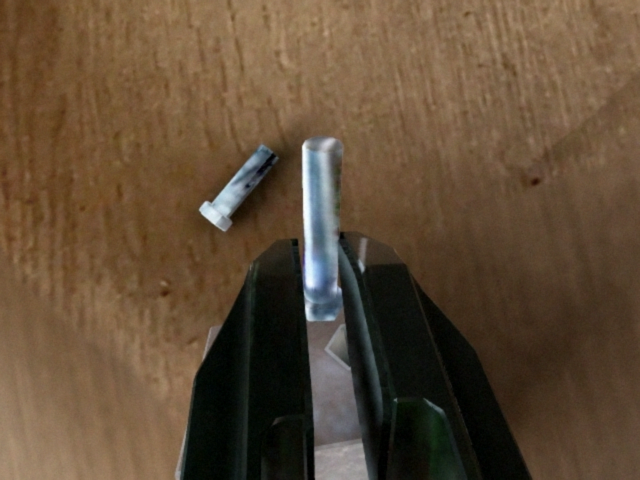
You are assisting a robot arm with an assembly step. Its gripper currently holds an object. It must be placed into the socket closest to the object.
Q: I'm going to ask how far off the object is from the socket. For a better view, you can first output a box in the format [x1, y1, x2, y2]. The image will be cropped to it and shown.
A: [190, 130, 490, 430]
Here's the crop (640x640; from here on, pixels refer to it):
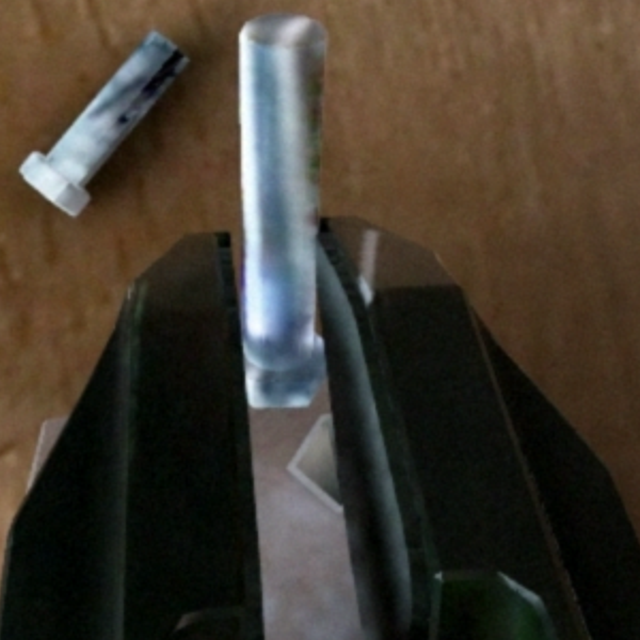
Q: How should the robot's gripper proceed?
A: Swing the object's back end 11 degrees to the left and 10 degrees further from the camera, pivoting on its leading end. Move the object 8.3 mm to the right. Then guide it straight in.
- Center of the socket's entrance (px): [369, 453]
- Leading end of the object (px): [277, 376]
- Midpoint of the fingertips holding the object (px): [276, 251]
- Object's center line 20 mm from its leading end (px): [280, 225]
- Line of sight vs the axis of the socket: 52 degrees
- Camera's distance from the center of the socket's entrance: 12.3 cm
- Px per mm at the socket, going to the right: 8.8
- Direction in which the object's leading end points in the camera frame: [-0.02, 0.82, 0.57]
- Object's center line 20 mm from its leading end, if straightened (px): [240, 213]
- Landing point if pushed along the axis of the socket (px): [297, 465]
